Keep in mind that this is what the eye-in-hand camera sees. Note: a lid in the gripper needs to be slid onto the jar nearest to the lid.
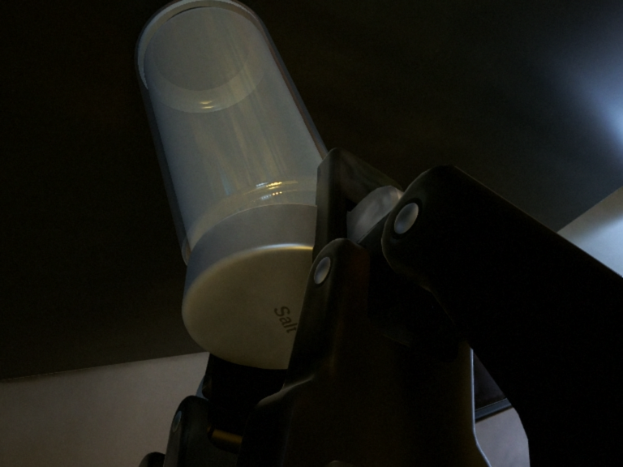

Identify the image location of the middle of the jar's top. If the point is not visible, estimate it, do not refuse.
(273, 242)
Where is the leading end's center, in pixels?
(284, 272)
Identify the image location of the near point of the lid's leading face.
(265, 202)
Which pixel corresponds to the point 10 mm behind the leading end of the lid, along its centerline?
(286, 307)
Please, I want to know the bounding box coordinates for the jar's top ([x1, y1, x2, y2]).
[187, 186, 352, 286]
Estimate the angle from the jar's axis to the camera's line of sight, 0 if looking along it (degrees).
60.7 degrees
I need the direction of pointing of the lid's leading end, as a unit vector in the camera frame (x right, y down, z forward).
[-0.09, -0.70, 0.71]
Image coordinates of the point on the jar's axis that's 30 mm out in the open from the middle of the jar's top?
(316, 356)
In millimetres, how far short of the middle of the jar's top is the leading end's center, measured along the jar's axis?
8.8 mm
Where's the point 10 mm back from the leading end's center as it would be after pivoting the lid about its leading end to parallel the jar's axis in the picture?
(298, 310)
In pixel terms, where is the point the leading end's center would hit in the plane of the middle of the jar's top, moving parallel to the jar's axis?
(272, 242)
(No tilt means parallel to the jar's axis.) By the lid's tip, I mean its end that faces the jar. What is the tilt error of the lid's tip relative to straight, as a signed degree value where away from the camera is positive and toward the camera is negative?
+16.7°
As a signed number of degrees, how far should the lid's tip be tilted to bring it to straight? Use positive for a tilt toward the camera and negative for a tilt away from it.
+16.7°
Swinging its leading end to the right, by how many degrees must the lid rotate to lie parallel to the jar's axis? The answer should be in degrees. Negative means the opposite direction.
-12.4
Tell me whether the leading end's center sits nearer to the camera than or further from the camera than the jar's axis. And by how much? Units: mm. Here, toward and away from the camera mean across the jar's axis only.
nearer, 0.3 mm
